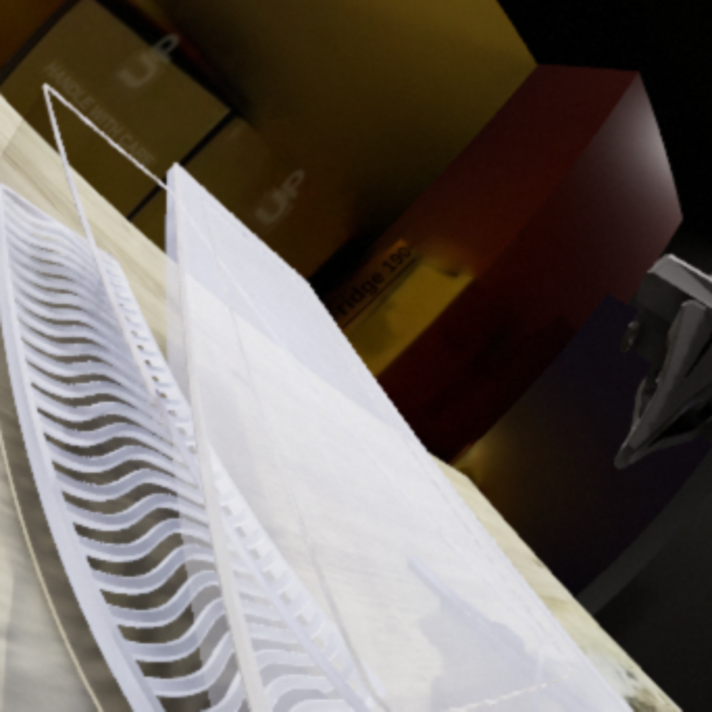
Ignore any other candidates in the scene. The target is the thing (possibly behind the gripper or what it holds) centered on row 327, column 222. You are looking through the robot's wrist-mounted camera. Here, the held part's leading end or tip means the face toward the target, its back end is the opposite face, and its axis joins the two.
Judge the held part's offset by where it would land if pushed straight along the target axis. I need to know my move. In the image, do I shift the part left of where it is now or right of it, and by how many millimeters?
Left of it, 27.8 mm

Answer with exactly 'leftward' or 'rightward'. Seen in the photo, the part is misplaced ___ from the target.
rightward

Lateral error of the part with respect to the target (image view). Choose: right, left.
Right

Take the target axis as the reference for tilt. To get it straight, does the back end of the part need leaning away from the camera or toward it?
Away from the camera
